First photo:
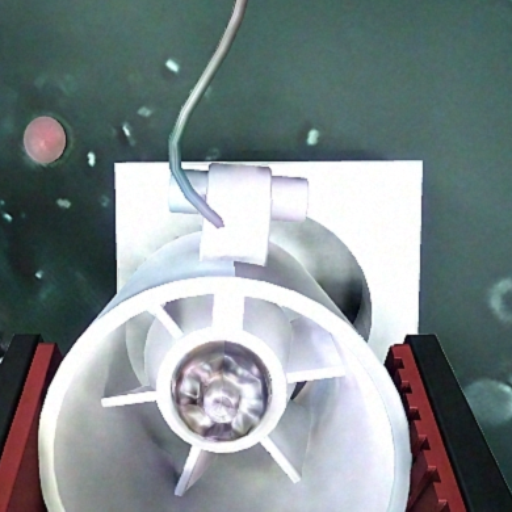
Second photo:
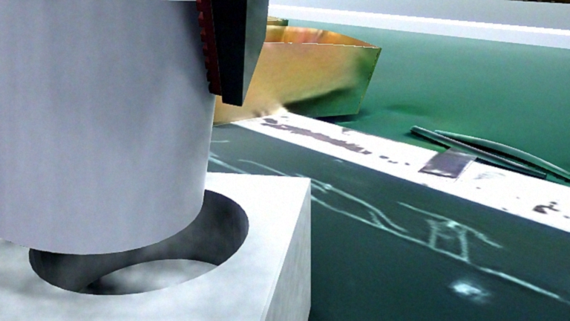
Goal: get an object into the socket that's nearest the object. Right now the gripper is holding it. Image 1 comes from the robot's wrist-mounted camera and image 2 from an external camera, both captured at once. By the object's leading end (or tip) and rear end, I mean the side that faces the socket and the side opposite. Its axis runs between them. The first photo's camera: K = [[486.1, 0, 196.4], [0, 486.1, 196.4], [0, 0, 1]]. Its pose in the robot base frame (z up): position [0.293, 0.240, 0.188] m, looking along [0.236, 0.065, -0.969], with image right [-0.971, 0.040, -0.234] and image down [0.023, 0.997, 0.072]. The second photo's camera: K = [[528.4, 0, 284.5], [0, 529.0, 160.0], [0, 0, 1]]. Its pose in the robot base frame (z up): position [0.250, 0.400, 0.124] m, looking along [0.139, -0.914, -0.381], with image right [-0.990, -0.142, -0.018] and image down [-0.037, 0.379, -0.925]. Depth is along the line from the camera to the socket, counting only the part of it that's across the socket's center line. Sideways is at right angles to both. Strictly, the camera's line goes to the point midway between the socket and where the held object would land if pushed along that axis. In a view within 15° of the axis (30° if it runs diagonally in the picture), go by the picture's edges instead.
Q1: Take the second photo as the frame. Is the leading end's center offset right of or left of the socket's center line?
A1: Left
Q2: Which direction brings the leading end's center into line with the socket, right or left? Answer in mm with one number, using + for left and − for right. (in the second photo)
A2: -11
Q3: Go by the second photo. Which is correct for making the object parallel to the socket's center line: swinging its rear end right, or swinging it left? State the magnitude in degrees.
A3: Left, 9 deg
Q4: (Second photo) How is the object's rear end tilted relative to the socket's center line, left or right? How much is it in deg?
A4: Right, 9 deg
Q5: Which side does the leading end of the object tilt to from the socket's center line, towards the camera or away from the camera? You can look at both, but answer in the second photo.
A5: Away
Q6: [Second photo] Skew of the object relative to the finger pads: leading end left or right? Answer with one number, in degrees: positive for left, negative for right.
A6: 0
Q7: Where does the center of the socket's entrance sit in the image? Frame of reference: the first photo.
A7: (265, 308)
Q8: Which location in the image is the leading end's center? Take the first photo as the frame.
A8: (221, 334)
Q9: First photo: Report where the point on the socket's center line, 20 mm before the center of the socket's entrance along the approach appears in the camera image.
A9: (257, 332)
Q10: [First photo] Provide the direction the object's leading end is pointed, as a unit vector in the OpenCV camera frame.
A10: [0.05, -0.07, 1.00]
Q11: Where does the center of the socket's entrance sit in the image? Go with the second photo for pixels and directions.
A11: (143, 230)
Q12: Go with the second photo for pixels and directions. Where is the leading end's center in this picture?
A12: (94, 192)
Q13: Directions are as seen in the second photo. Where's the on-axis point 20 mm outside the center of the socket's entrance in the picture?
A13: (134, 162)
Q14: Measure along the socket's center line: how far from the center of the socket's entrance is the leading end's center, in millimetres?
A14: 13 mm
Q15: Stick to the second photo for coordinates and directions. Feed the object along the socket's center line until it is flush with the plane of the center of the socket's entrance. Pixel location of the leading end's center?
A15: (102, 234)
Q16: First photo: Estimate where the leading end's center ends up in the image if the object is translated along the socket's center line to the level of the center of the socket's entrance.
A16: (229, 319)
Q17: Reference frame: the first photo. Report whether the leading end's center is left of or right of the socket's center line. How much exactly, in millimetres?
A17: Left, 8 mm
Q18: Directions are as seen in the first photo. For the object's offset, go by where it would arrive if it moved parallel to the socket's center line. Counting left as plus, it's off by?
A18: 8 mm
